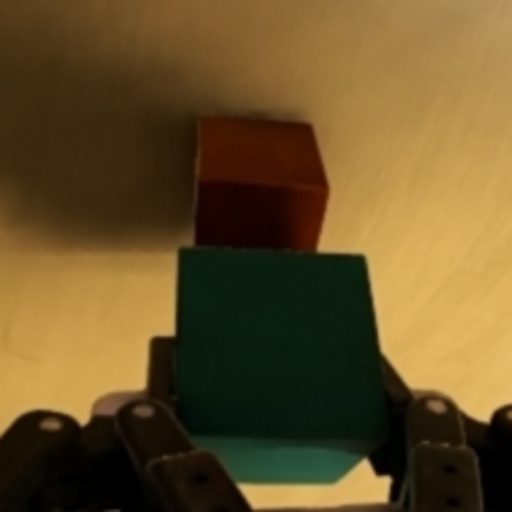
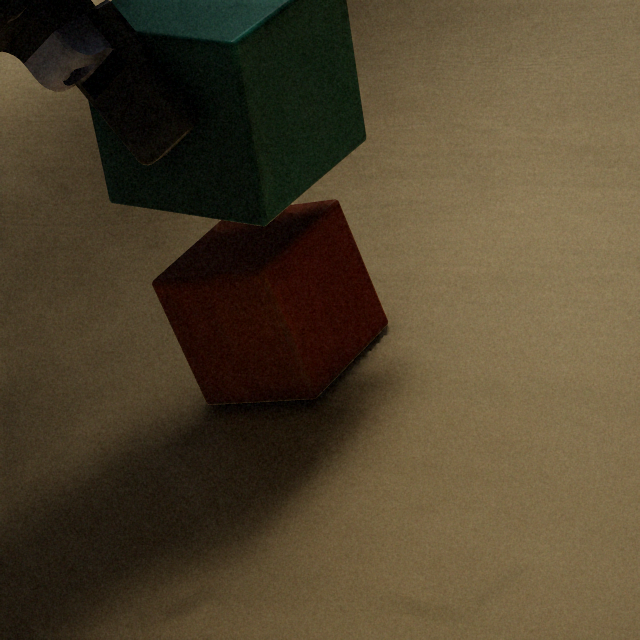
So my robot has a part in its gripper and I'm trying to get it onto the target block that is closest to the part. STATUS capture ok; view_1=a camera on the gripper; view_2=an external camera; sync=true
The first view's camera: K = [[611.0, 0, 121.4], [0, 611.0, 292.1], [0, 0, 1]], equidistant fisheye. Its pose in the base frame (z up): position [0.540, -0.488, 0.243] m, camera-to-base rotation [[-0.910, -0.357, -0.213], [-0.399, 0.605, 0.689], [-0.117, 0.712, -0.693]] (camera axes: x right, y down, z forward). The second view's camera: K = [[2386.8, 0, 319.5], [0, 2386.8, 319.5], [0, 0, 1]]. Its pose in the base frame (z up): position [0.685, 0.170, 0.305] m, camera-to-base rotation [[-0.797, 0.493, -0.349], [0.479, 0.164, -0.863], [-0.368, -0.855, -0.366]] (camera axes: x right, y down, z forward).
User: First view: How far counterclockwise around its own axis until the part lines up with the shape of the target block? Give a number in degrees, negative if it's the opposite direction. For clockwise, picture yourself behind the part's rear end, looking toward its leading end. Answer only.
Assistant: 0

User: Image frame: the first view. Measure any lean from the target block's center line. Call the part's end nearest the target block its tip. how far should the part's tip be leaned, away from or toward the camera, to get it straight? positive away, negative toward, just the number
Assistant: +14°

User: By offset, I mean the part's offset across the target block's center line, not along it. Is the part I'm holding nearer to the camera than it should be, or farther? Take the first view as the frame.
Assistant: It's farther than it should be.

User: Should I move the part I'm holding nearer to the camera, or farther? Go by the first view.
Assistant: I should move it nearer.
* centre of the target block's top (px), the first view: (258, 235)
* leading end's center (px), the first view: (262, 295)
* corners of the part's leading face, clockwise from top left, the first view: (177, 244), (368, 252), (325, 335), (174, 330)
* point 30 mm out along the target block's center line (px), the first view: (262, 306)
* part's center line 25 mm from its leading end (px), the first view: (264, 375)
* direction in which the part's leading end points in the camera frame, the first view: [0.08, -0.86, 0.50]
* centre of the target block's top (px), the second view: (243, 239)
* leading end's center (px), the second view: (239, 172)
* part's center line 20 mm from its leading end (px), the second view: (226, 103)
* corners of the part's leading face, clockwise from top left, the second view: (108, 204), (216, 120), (369, 140), (265, 229)
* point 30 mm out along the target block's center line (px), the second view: (200, 139)
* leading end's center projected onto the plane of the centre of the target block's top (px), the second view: (266, 234)
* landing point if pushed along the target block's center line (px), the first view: (259, 252)
